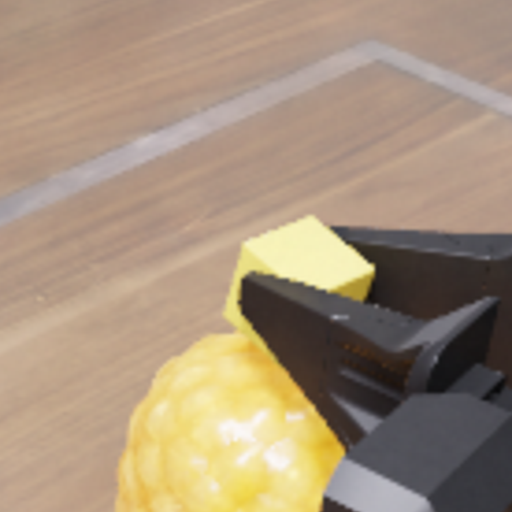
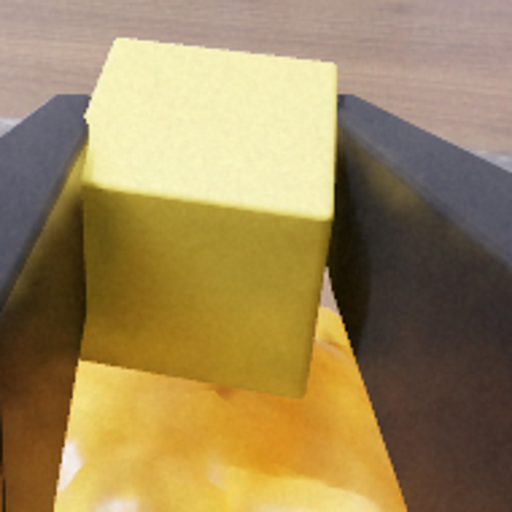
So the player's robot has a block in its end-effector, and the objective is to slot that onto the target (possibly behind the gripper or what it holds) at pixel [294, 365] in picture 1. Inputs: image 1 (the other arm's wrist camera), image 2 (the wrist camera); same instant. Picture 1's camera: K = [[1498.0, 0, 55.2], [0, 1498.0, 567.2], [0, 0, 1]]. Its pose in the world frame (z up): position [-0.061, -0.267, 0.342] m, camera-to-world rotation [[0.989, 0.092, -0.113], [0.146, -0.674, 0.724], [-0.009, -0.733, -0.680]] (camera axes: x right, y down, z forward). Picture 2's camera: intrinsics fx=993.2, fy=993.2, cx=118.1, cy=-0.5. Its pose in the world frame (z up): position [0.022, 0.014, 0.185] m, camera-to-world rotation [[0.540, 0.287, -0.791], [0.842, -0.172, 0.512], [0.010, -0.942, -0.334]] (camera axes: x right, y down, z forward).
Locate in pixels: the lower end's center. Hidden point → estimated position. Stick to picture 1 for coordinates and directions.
[286, 328]
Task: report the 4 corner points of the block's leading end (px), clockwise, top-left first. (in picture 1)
[221, 316], [288, 287], [350, 341], [283, 372]
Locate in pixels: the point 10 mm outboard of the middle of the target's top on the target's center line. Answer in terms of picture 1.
[298, 334]
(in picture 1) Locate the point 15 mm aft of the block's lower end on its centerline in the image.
[300, 284]
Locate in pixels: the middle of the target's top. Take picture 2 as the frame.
[209, 393]
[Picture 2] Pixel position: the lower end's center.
[198, 291]
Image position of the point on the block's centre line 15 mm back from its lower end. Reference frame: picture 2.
[205, 188]
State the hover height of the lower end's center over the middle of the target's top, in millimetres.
11.3
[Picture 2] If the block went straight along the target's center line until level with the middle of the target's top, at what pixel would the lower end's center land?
[195, 374]
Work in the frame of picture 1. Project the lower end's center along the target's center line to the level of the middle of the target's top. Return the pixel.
[282, 363]
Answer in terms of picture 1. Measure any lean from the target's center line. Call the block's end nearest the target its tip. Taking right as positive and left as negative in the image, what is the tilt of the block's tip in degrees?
-9°
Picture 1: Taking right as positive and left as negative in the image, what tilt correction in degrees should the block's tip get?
9°
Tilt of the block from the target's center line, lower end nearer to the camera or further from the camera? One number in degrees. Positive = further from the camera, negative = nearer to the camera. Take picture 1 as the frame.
6
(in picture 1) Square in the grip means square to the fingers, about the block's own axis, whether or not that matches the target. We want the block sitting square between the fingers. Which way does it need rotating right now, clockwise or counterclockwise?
It needs rotating counterclockwise, by 12°.
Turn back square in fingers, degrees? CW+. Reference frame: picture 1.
-12°
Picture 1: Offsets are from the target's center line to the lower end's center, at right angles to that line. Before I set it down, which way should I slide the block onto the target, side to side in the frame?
Right
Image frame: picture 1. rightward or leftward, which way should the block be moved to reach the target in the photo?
rightward
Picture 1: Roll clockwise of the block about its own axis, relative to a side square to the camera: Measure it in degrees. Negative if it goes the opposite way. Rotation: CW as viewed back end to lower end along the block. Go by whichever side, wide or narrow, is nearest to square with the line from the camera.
36
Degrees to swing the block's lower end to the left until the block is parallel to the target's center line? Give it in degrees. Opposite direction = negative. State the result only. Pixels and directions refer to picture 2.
-1
